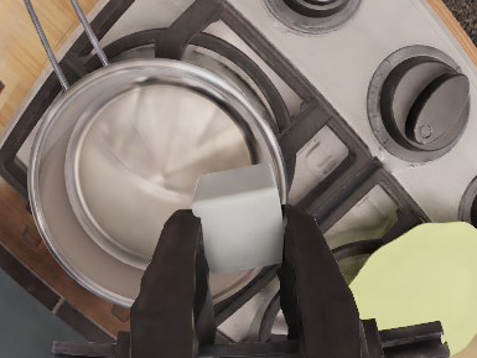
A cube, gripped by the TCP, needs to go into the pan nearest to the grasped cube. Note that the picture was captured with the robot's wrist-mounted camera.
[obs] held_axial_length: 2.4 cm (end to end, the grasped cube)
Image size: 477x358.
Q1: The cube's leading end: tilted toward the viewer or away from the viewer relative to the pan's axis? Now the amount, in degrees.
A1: 1° toward
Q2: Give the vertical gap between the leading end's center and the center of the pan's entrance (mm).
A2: 5.9
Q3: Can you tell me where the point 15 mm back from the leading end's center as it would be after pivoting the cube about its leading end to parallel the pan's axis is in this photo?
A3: (241, 218)
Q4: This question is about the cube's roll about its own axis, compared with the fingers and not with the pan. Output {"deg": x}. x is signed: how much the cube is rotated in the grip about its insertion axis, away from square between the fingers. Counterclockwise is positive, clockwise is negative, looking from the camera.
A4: {"deg": 9}
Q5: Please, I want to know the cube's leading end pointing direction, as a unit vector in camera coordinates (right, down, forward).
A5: [-0.02, -0.32, 0.95]
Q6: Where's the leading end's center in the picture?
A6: (240, 201)
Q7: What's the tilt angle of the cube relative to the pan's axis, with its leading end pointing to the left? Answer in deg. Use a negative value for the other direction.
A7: 1
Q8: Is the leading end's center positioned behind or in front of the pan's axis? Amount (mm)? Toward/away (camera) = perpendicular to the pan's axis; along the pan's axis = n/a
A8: 10.7 mm in front
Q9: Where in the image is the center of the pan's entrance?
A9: (149, 199)
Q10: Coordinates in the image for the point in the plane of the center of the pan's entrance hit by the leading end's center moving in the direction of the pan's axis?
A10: (240, 196)
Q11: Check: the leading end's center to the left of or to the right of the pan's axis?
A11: right
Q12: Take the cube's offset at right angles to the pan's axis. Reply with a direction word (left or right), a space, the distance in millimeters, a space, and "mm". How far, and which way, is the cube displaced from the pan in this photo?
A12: right 30.0 mm
